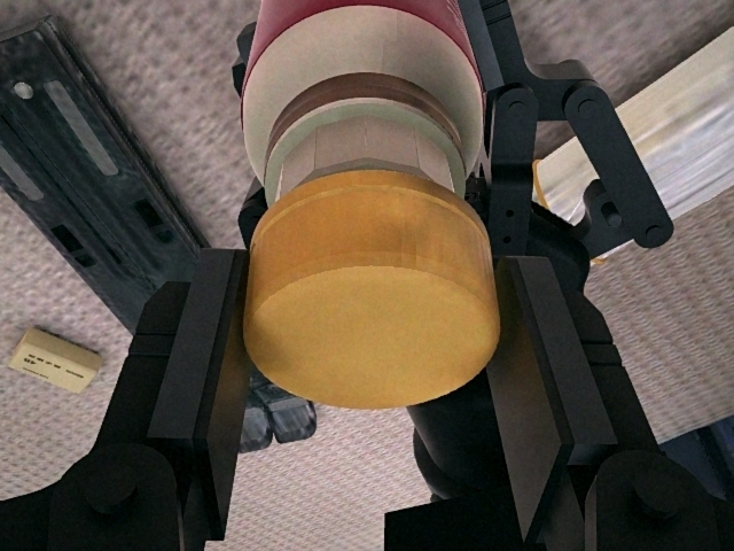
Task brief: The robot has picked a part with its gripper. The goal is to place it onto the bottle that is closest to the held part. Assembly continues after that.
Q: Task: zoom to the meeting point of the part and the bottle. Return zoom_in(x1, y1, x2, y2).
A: zoom_in(210, 0, 530, 320)
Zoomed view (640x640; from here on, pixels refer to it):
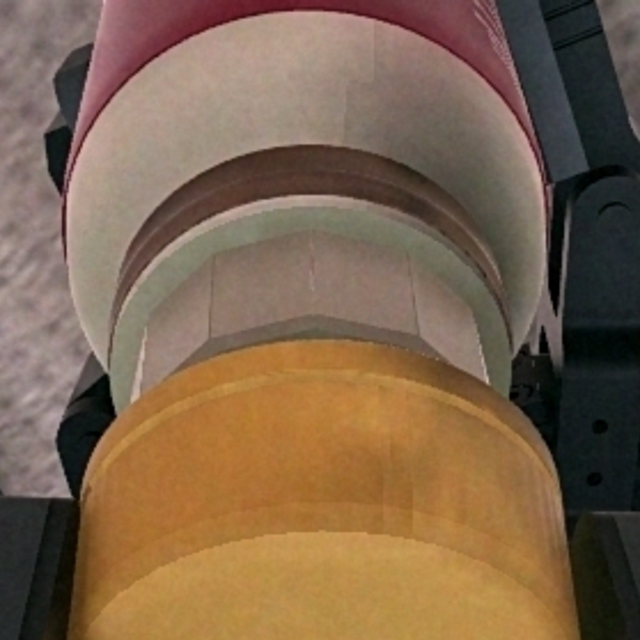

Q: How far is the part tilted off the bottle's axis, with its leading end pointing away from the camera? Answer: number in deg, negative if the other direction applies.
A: -7

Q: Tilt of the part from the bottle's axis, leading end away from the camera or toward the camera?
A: Toward

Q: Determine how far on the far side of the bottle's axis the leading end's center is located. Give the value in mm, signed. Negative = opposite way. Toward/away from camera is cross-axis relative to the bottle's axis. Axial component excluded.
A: -1.6

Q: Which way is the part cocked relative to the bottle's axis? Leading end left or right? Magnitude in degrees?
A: Right, 1°

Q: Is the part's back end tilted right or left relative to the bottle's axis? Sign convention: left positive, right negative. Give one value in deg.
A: 1
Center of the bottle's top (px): [314, 475]
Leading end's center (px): [320, 519]
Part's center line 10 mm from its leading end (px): [322, 613]
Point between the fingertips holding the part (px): [326, 636]
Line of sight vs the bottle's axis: 40°
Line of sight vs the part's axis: 48°
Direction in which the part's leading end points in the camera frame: [-0.01, -0.76, 0.65]
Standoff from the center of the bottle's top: 7.7 mm
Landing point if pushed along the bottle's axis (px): [318, 461]
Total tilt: 7°
